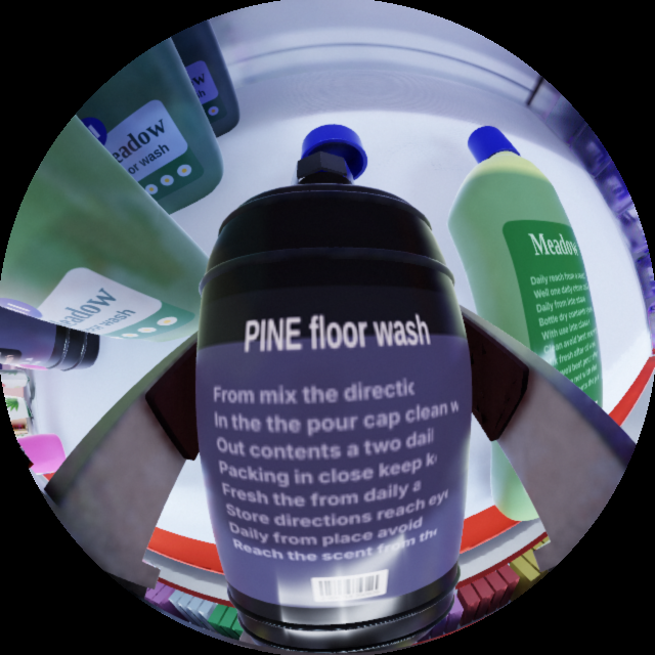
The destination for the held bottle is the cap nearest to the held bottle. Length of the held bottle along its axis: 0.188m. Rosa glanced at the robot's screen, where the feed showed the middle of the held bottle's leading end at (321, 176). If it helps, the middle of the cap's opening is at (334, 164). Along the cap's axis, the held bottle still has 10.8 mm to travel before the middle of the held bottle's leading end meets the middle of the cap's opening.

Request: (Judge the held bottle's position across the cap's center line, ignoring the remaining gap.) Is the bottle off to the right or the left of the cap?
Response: It's off to the left.
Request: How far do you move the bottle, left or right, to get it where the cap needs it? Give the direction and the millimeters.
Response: 6.3 mm right
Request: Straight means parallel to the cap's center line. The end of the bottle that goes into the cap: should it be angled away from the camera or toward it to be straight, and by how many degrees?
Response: Toward the camera, 9°
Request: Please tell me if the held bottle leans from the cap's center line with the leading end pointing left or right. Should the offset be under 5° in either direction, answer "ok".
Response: ok
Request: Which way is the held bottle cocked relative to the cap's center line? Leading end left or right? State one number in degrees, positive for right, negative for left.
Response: 0
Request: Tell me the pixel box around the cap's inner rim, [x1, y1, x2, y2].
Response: [304, 142, 363, 183]
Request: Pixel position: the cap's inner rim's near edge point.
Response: (332, 142)
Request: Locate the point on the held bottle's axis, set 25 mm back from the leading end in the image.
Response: (324, 211)
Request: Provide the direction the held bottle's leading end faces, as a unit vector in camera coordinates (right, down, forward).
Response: [-0.05, -0.95, 0.31]
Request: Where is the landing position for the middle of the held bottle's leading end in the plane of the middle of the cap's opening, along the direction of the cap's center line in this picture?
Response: (320, 161)
